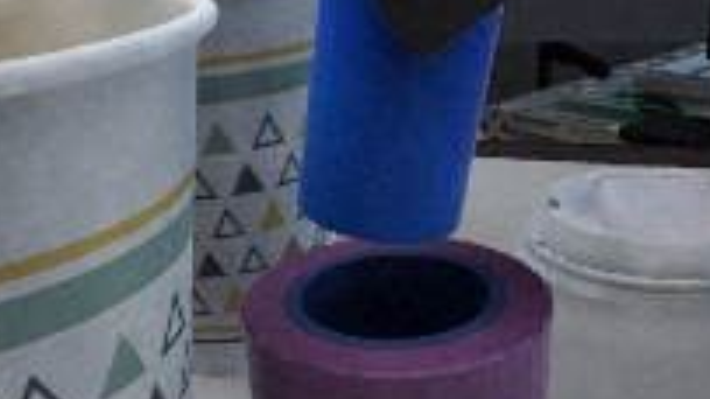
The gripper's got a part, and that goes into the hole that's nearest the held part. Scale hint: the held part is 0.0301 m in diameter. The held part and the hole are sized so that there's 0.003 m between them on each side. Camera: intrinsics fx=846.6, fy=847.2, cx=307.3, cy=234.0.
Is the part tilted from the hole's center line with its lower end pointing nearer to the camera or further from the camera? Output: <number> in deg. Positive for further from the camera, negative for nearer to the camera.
1.8

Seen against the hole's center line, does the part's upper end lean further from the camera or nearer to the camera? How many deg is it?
nearer, 1.8 deg

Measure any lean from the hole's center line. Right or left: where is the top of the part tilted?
right

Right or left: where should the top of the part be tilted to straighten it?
left

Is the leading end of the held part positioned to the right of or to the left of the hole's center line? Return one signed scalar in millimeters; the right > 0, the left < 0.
-2

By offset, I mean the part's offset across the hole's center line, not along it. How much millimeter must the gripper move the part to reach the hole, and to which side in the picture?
2 mm to the right

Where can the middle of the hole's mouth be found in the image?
[394, 293]

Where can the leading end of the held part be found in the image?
[377, 210]

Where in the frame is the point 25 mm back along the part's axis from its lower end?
[399, 74]

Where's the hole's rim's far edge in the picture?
[392, 254]

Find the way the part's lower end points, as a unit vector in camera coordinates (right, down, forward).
[-0.11, 0.90, 0.41]

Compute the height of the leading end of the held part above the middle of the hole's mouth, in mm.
17 mm

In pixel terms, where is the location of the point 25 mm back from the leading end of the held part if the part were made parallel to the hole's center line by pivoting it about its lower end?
[372, 72]

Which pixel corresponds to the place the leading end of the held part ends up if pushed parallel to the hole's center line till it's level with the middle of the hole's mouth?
[381, 295]
